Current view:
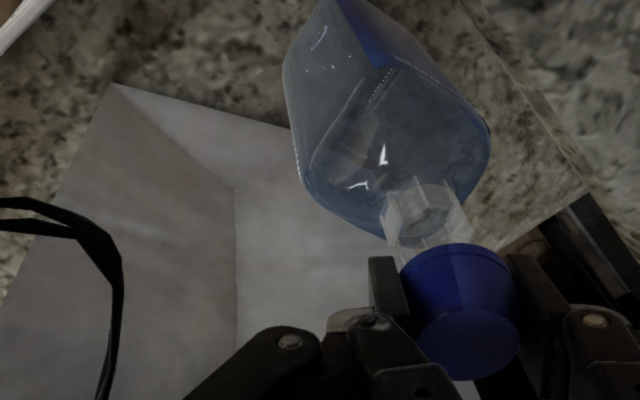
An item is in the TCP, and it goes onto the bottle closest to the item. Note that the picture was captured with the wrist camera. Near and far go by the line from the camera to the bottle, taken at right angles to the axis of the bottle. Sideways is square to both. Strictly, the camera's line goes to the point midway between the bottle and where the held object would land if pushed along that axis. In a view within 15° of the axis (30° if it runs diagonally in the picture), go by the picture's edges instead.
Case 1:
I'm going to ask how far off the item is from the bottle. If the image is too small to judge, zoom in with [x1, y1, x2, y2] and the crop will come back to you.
[330, 180, 550, 400]
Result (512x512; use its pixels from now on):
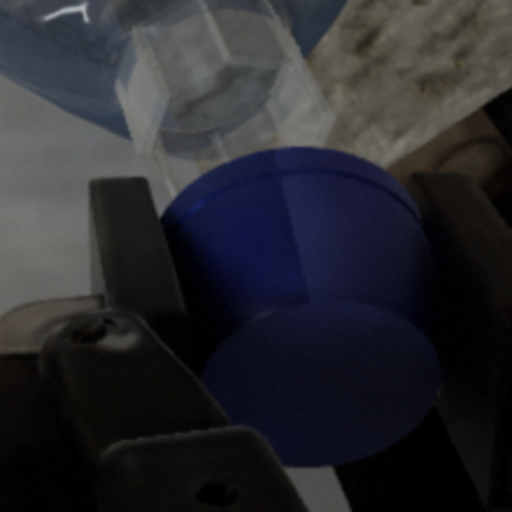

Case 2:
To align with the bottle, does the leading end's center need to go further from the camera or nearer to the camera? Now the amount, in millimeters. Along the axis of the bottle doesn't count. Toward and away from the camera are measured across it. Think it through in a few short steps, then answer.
Leading end at [283, 247], bottle at [237, 137]
Gap along the axis ≈ 23.3 mm
Pushed straight on, it lands at [232, 132]
Its miss has a component of 6.8 px nearer to the camera
Scale that way ≈ 5.98 px/mm
Offset = 6.8 / 5.98 = 1.1 mm
Final answer: 1.1 mm further

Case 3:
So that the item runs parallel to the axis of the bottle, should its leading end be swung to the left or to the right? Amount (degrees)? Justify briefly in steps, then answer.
Leading end at [283, 247]
20 mm back along its center line: [315, 377]
If it were straight, that would be at [337, 372]
The difference has a component of 22.7 px to the left
At about 9.64 px/mm, that's 22.7 / 9.64 = 2.4 mm
Its rear end leans asin(2.4 / 20) = 7° that way, so its leading end points to the right
Final answer: 7° left

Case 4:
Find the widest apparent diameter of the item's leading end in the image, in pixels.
275

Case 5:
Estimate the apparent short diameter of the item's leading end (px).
199

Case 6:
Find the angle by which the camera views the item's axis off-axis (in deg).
44

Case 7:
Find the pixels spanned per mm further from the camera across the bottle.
6.0

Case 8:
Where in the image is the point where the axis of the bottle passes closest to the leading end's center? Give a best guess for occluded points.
[289, 253]
